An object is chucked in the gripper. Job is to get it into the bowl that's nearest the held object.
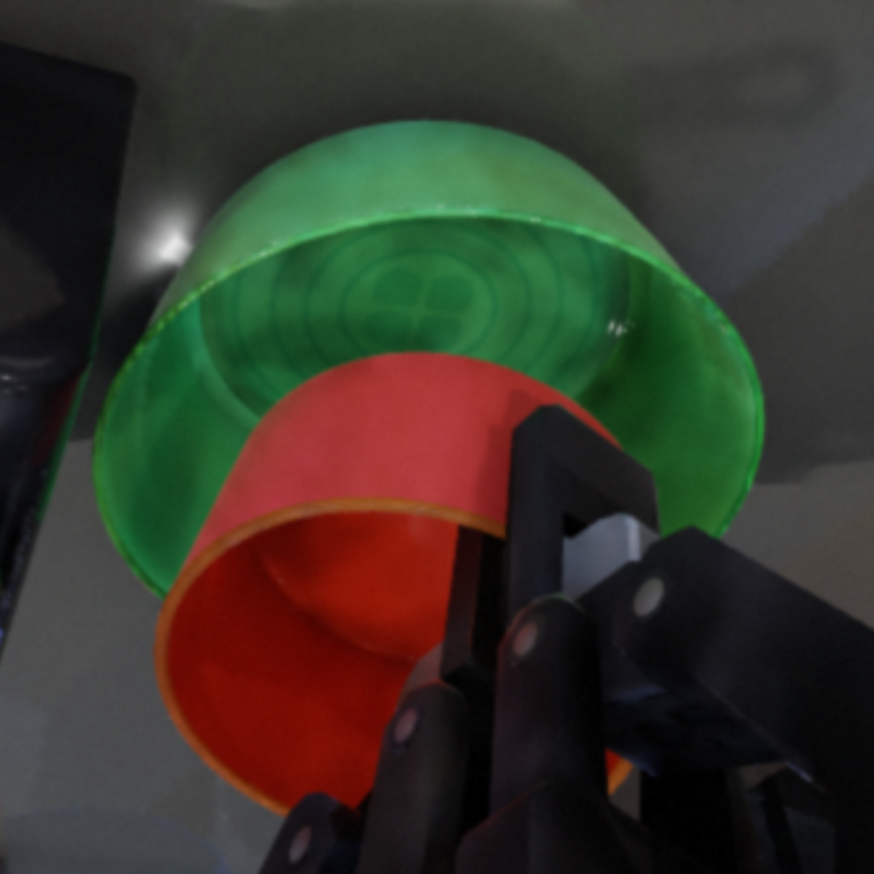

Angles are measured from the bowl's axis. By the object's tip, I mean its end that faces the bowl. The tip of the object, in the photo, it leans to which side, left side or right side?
right
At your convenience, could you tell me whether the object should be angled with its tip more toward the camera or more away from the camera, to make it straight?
Toward
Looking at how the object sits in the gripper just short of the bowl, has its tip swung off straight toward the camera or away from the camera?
Its tip has swung 7° away from the camera.
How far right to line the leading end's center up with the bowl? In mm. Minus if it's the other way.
-1.3
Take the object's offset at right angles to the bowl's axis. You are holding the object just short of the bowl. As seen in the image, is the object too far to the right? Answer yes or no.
Yes
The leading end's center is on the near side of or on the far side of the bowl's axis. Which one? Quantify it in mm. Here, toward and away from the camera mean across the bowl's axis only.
near side, 4.6 mm
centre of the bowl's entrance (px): [438, 477]
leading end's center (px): [449, 510]
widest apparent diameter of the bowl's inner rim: 655 px
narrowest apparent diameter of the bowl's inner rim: 445 px
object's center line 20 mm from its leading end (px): [429, 603]
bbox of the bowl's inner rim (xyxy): [103, 217, 755, 667]
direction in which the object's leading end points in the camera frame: [0.14, -0.48, 0.86]
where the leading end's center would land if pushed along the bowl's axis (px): [443, 459]
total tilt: 16°
